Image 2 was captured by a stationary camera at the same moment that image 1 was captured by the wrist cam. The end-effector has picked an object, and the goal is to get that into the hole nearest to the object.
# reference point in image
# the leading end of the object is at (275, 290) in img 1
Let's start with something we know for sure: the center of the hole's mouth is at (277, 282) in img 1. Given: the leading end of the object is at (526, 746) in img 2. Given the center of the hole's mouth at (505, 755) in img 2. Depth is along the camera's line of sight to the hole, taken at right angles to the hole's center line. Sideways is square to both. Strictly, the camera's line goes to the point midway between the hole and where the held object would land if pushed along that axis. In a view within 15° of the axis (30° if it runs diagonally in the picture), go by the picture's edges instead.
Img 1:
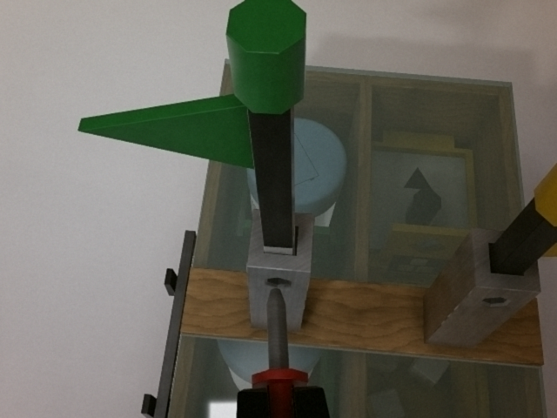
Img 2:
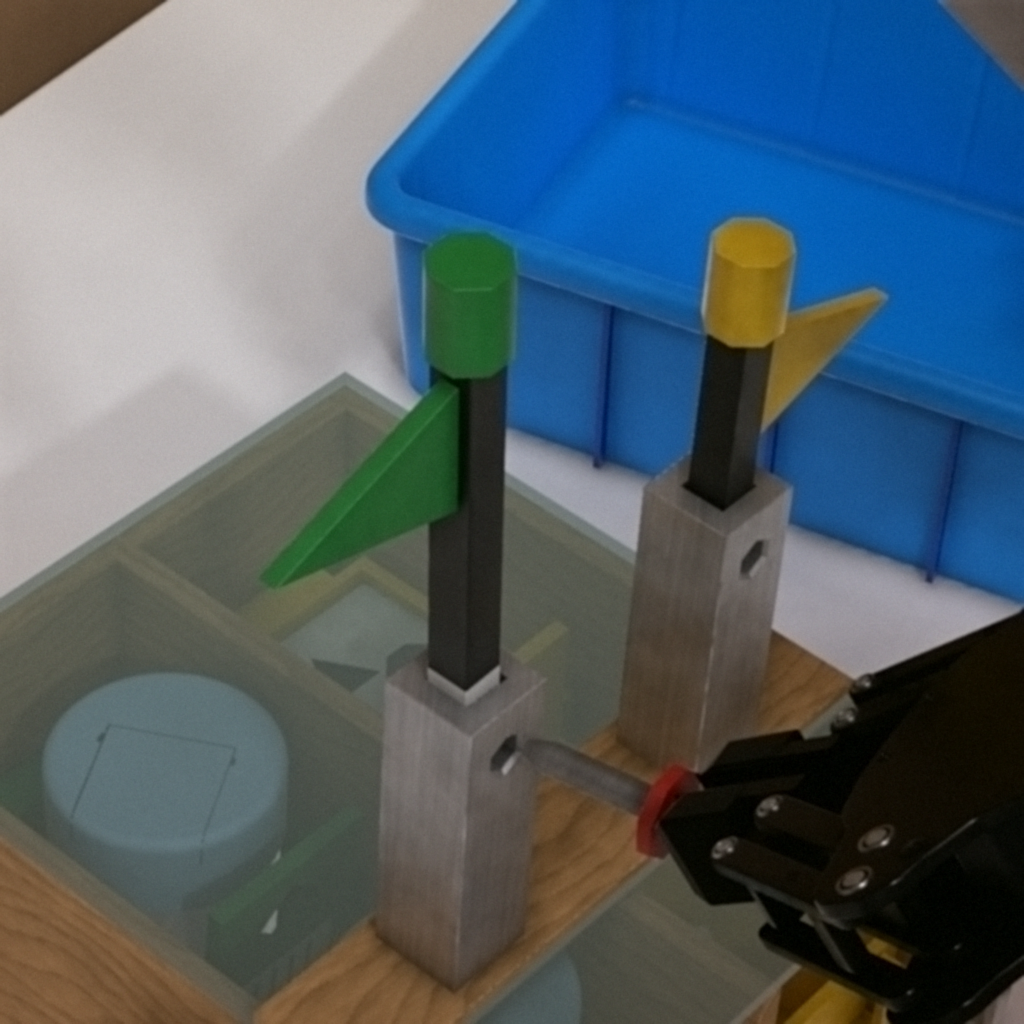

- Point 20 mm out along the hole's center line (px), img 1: (272, 343)
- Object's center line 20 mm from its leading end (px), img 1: (278, 352)
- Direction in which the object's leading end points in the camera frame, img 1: [-0.05, -0.86, 0.51]
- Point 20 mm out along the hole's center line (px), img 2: (593, 815)
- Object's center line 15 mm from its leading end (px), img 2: (600, 780)
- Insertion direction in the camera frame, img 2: [-0.75, -0.47, 0.46]
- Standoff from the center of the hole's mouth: 4.7 mm
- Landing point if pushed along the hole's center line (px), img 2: (505, 733)
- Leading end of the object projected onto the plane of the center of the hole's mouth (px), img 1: (276, 275)
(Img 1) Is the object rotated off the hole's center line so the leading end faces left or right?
Left
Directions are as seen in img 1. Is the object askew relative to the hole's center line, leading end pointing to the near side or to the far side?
Far side
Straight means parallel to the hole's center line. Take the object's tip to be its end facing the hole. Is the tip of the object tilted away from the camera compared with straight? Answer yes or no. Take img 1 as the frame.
yes
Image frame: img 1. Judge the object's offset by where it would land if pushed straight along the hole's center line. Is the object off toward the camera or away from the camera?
toward the camera
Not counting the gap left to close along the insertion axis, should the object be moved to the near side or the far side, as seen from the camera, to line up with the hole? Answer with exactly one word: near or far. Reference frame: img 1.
far
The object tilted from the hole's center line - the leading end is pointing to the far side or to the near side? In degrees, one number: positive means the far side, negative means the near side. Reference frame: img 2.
-1
